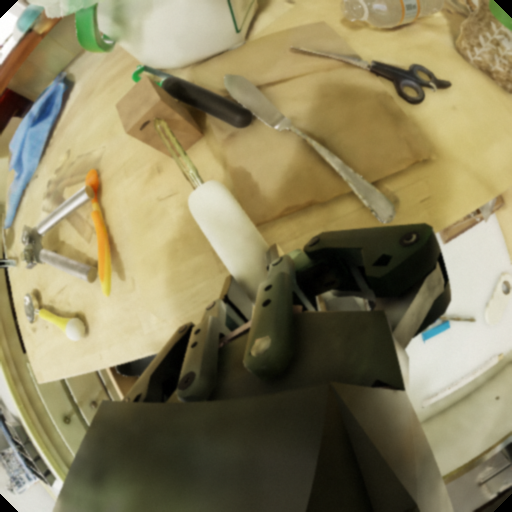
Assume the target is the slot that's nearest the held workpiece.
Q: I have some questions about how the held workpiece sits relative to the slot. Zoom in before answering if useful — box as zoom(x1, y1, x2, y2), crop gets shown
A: zoom(100, 80, 200, 180)
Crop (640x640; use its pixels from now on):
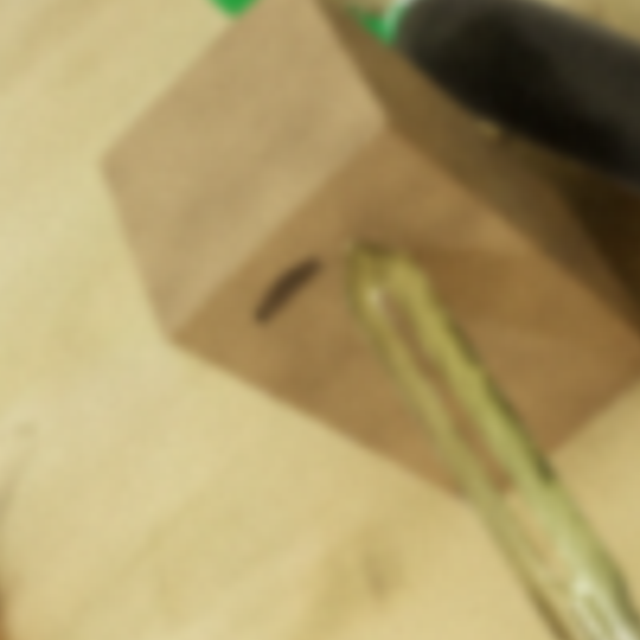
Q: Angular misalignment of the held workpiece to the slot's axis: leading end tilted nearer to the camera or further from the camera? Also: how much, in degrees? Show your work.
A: If it were straight, the held workpiece would be seen about 41° from end-on
It's seen about 52° from end-on
Its back end leans 52 - 41 = 11° further from the camera, so its leading end points nearer to the camera
So: Nearer, 11°
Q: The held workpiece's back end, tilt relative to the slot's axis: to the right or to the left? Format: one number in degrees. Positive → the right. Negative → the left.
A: 4
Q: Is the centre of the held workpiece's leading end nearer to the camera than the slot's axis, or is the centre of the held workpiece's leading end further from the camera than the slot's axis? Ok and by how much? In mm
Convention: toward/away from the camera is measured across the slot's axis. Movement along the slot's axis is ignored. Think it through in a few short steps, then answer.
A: Leading end at (349, 244), slot at (285, 287)
Gap along the axis ≈ 3.5 mm
Pushed straight in, it lands at (340, 228)
Its miss has a component of 25.9 px nearer to the camera
Scale that way ≈ 5.94 px/mm
Offset = 25.9 / 5.94 = 4.4 mm
So: Nearer, 4.4 mm
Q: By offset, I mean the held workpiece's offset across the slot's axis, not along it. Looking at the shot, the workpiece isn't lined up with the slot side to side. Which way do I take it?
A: Left
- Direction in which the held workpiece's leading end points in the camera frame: [-0.56, -0.83, -0.05]
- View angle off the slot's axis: 41°
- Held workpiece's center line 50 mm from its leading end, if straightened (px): (500, 524)
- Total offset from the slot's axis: 10.0 mm
